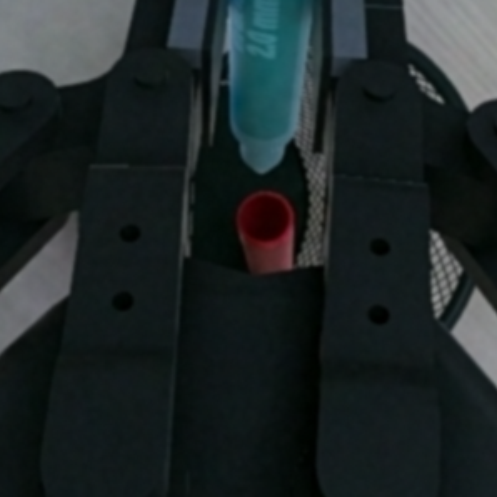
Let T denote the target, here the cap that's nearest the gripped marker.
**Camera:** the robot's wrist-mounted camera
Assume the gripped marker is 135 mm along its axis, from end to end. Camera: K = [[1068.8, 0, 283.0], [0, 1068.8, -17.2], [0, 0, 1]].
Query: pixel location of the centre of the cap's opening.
(264, 218)
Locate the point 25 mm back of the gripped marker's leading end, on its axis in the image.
(263, 135)
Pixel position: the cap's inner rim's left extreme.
(241, 221)
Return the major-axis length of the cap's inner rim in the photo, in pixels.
47
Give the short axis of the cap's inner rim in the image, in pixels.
45
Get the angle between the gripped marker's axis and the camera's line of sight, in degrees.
19
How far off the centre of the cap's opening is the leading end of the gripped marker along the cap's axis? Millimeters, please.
31.1 mm
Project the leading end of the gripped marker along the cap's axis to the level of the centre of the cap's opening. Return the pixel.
(266, 210)
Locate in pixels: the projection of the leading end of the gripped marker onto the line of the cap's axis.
(259, 176)
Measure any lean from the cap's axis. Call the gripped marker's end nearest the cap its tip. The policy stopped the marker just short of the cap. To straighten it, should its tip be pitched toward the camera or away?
Its tip should be pitched toward the camera.
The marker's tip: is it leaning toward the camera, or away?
away
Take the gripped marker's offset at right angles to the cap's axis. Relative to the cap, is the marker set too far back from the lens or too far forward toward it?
Too far back from the lens, 2.4 mm.
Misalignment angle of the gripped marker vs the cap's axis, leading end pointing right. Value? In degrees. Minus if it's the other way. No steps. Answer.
-3
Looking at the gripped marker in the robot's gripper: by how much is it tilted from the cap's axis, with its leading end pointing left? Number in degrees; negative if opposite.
3
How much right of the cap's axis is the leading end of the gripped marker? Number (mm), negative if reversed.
0.6
